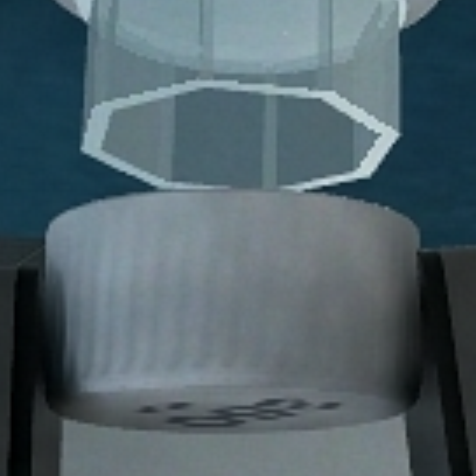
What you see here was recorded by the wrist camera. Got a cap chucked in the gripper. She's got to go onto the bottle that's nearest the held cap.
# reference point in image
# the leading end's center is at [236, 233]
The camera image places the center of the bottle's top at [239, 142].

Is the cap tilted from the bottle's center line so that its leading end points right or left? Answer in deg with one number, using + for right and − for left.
-0.7
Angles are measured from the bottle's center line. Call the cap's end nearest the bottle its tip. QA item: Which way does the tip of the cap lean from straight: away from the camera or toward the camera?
The tip leans 4.9° toward the camera.
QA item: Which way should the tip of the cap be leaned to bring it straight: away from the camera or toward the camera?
The tip should be leaned 4.9° away from the camera.
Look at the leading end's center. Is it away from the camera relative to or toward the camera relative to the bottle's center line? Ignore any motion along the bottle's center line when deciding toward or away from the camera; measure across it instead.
away
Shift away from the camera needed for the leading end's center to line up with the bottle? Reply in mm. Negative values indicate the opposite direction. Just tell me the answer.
-10.1
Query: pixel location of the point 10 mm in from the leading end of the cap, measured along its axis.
[234, 356]
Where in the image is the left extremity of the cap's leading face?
[47, 232]
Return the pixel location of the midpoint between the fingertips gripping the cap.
[235, 378]
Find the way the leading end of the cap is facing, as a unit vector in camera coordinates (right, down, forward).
[-0.03, -0.97, 0.24]
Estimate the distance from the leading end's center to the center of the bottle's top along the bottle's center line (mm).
4.0
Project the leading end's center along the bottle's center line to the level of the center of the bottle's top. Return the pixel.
[237, 187]
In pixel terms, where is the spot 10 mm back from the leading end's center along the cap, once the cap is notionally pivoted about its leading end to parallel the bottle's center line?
[233, 353]
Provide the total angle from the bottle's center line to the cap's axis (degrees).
4.9
